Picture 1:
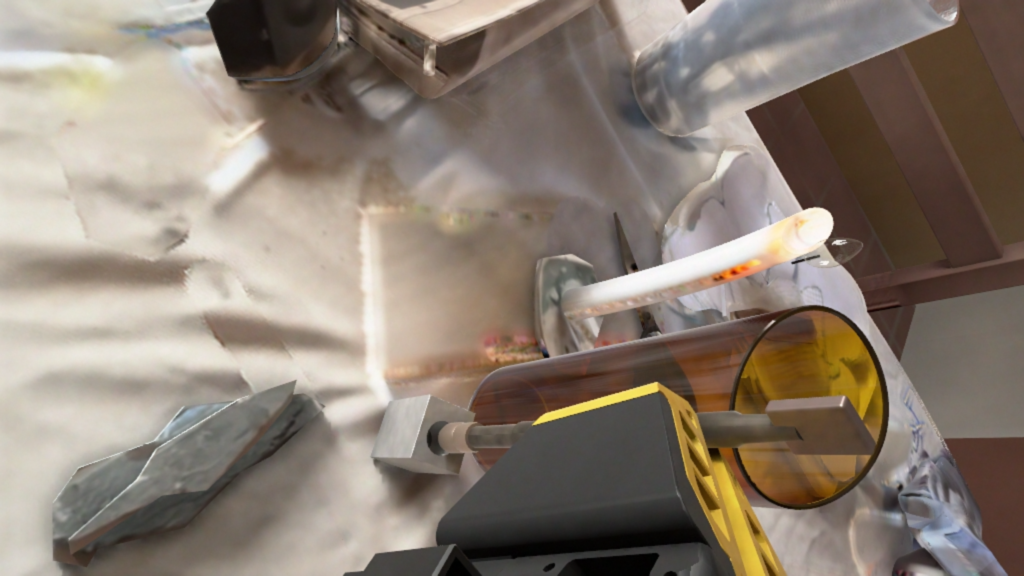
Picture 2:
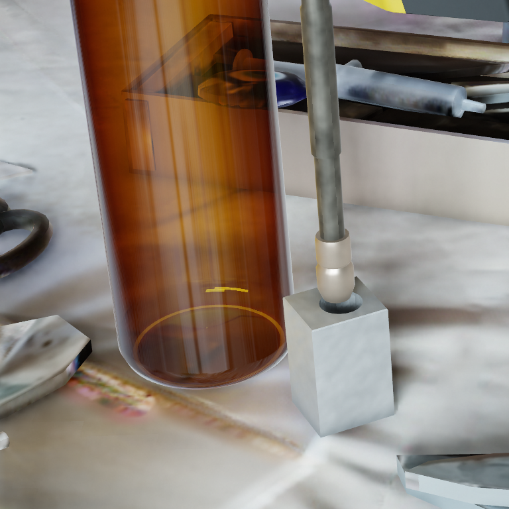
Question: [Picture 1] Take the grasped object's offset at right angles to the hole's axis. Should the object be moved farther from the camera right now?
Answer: No
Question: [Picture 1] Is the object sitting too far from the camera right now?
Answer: Yes
